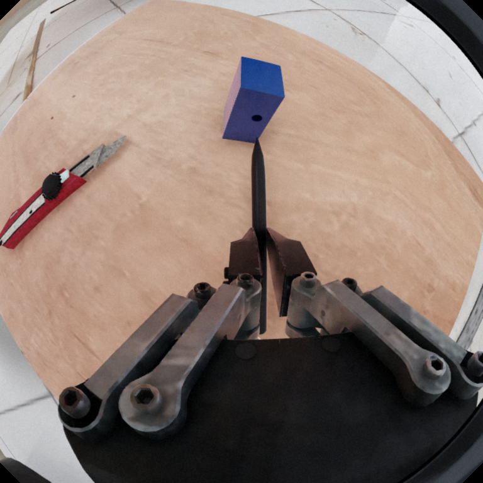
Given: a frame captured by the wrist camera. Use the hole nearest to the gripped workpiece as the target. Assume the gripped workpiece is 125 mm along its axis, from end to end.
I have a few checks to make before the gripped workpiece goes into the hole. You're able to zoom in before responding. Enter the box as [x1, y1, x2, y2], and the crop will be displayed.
[210, 80, 310, 180]
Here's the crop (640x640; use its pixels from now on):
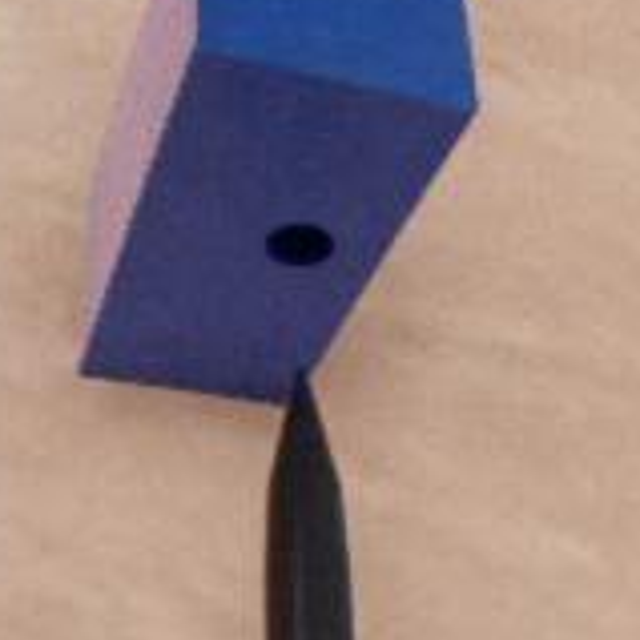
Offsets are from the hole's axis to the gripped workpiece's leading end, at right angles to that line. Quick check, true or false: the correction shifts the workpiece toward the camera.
True
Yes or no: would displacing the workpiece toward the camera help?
Yes
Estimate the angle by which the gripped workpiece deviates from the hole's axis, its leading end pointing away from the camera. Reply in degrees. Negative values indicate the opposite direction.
-7
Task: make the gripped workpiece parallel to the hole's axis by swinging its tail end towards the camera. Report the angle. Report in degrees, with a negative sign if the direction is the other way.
7
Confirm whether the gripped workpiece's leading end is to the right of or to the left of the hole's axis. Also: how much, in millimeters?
0 mm
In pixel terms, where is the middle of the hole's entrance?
[299, 245]
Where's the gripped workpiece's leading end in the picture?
[300, 367]
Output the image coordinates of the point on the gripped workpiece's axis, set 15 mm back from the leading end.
[304, 498]
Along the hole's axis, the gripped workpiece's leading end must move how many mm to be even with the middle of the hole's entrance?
15 mm
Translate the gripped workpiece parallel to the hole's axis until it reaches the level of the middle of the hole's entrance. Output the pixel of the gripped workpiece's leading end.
[297, 256]
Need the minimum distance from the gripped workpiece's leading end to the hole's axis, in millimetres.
2
